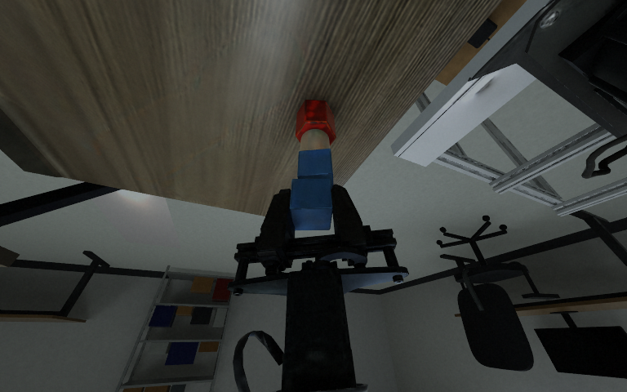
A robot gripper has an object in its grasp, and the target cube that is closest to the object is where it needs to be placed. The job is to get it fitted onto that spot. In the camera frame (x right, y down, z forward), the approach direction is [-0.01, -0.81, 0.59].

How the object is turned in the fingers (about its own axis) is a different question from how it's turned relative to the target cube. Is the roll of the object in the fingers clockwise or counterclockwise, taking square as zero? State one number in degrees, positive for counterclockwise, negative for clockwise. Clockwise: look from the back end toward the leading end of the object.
-6.8
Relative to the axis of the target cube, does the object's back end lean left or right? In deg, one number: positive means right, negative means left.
0.2
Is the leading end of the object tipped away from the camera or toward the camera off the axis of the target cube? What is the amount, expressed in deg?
Away, 3.8°
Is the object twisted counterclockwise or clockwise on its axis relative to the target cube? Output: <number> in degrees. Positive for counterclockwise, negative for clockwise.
-6.4
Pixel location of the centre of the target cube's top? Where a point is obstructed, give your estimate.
x=316, y=186
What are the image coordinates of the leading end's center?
x=311, y=191
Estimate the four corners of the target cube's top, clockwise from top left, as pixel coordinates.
x=296, y=176, x=333, y=173, x=334, y=195, x=302, y=197
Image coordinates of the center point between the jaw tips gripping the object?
x=311, y=197
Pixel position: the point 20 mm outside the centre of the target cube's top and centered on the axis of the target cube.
x=316, y=206
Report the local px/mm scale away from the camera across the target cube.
0.7
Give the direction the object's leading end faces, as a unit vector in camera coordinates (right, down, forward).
[-0.01, -0.77, 0.64]
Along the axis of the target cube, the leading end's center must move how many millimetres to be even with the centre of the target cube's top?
3.7 mm
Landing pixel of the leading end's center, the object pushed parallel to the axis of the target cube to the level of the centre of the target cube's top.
x=311, y=187
